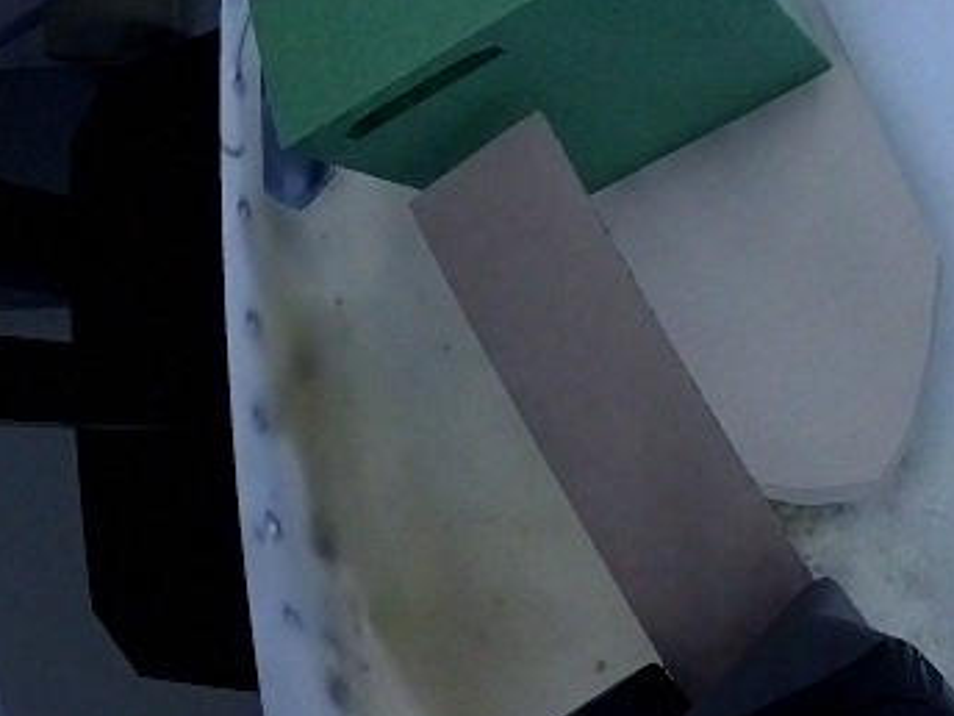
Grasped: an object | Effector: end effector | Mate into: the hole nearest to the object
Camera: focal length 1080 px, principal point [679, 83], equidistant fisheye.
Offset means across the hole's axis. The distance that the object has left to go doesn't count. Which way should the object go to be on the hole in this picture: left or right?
left

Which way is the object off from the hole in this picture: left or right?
right

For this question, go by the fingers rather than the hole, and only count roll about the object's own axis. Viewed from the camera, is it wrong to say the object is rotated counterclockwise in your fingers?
No

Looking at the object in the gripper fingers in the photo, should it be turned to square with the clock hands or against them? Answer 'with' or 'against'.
with

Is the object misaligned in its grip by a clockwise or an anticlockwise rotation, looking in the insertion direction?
Anticlockwise

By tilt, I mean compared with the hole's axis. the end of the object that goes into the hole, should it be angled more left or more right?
right

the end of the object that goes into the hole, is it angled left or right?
left

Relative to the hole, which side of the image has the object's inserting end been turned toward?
Left

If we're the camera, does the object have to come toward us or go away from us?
toward us

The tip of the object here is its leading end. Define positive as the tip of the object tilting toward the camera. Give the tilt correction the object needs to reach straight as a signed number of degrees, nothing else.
-2.4

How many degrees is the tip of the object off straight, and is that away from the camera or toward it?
2.4°, toward the camera
